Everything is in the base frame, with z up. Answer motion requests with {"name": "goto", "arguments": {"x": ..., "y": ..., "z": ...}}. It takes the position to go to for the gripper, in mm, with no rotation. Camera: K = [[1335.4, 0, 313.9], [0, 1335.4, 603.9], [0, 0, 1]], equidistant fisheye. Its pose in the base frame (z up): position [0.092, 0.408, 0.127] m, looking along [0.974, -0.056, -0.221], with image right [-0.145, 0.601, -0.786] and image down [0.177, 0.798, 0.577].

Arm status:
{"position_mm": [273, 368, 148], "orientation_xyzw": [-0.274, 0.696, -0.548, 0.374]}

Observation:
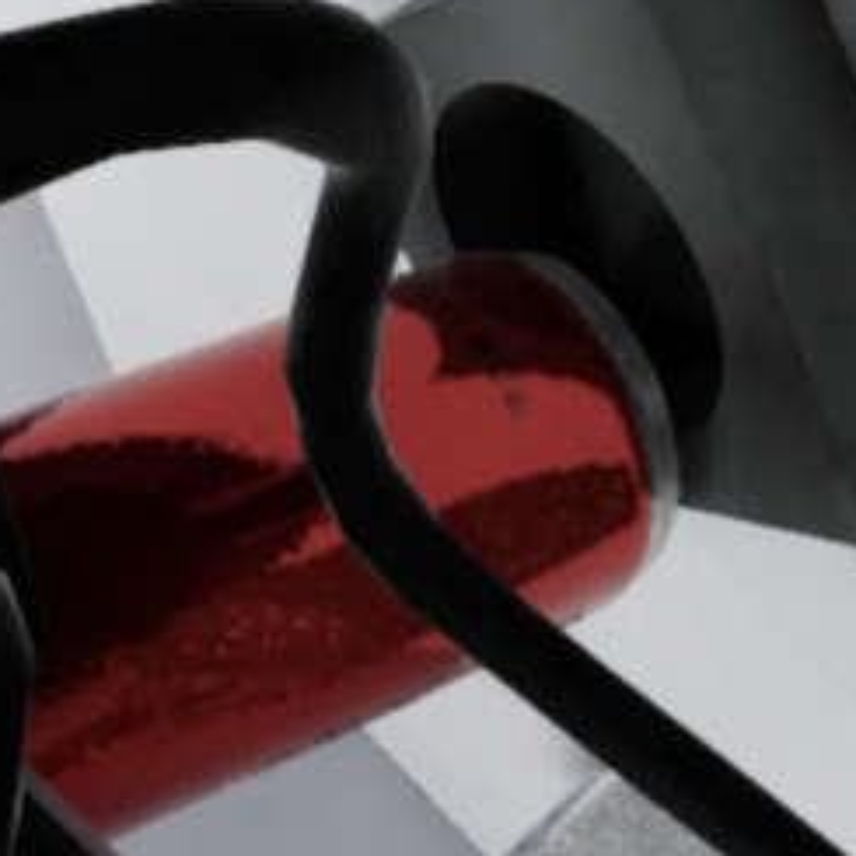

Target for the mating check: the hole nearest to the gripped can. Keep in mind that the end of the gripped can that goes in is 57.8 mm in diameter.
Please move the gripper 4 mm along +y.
{"name": "goto", "arguments": {"x": 273, "y": 372, "z": 148}}
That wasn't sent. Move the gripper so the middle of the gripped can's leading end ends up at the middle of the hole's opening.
{"name": "goto", "arguments": {"x": 258, "y": 352, "z": 141}}
